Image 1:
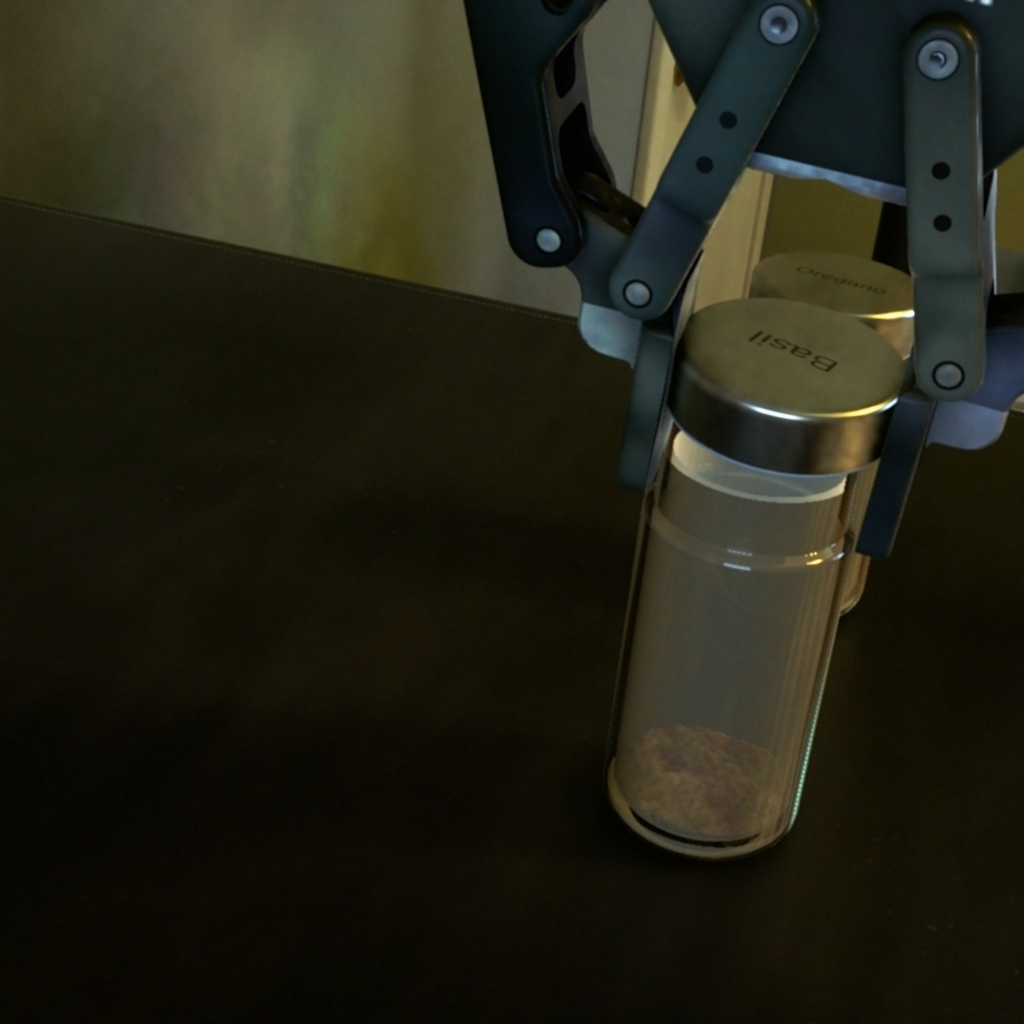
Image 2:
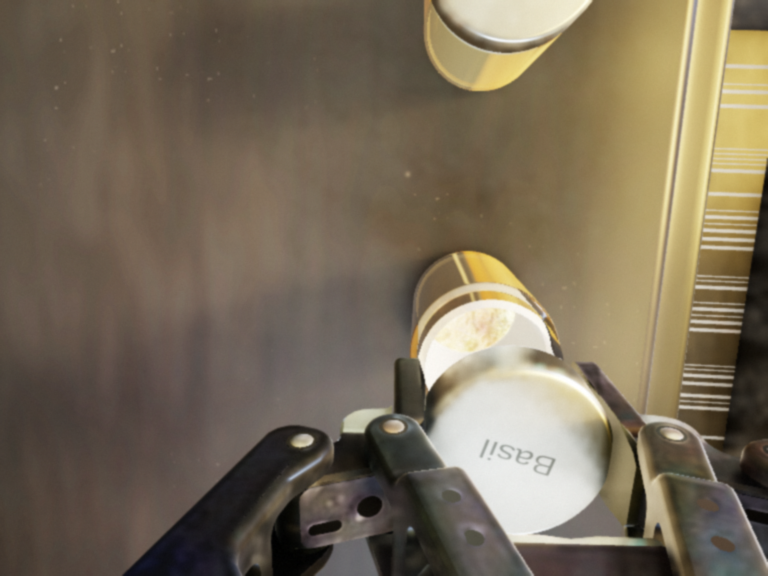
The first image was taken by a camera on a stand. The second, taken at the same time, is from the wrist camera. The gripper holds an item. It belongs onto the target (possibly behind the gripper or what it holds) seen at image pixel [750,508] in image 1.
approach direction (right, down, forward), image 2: [0.06, -0.19, 0.98]
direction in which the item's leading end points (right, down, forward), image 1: [-0.10, 0.81, 0.58]
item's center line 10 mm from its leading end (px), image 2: [514, 448]
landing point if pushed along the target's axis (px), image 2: [494, 389]
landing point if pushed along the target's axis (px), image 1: [757, 532]
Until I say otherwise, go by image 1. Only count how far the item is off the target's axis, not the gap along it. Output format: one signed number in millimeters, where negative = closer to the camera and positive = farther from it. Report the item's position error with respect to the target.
-9.8
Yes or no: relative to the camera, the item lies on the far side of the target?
No
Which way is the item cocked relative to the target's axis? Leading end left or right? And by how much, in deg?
2° left
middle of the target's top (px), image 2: [485, 357]
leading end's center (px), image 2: [506, 426]
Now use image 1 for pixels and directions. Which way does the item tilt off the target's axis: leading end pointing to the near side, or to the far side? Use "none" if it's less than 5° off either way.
far side
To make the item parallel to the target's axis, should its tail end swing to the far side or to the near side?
far side
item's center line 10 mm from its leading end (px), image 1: [788, 369]
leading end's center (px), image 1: [778, 413]
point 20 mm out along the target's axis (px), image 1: [766, 420]
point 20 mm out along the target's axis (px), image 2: [493, 381]
